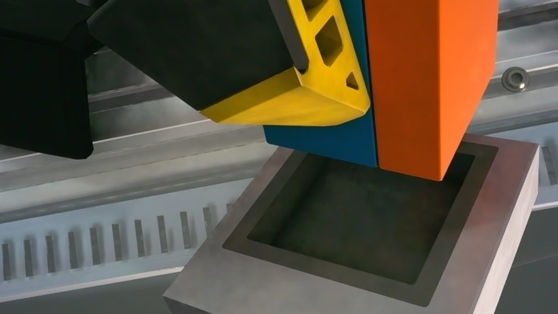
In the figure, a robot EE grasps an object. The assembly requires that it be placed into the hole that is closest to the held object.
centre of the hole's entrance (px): (362, 196)
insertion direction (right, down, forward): [0.22, 0.76, 0.61]
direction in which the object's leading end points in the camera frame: [0.17, 0.75, 0.64]
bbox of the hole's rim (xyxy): [245, 130, 476, 285]
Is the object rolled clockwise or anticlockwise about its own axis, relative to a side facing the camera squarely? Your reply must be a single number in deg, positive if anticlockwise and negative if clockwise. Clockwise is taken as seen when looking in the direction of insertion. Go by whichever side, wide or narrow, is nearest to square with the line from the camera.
-24.1
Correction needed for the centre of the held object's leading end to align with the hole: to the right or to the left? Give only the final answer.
left
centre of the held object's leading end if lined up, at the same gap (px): (351, 141)
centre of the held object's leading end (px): (383, 106)
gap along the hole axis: 23 mm
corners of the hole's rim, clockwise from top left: (324, 130), (476, 155), (413, 285), (245, 238)
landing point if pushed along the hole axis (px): (391, 161)
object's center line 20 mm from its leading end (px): (378, 52)
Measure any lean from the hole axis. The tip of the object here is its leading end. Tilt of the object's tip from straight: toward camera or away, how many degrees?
Away, 1.5°
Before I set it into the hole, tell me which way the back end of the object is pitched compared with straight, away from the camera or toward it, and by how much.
Toward the camera by 1.5°
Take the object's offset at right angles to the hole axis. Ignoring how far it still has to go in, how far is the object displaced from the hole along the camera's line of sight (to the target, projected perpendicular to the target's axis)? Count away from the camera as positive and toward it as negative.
+15 mm
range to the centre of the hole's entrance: 21.2 cm
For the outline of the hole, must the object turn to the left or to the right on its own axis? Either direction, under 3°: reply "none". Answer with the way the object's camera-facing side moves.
none
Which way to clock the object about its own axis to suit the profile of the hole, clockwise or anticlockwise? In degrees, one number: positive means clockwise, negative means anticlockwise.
1.2
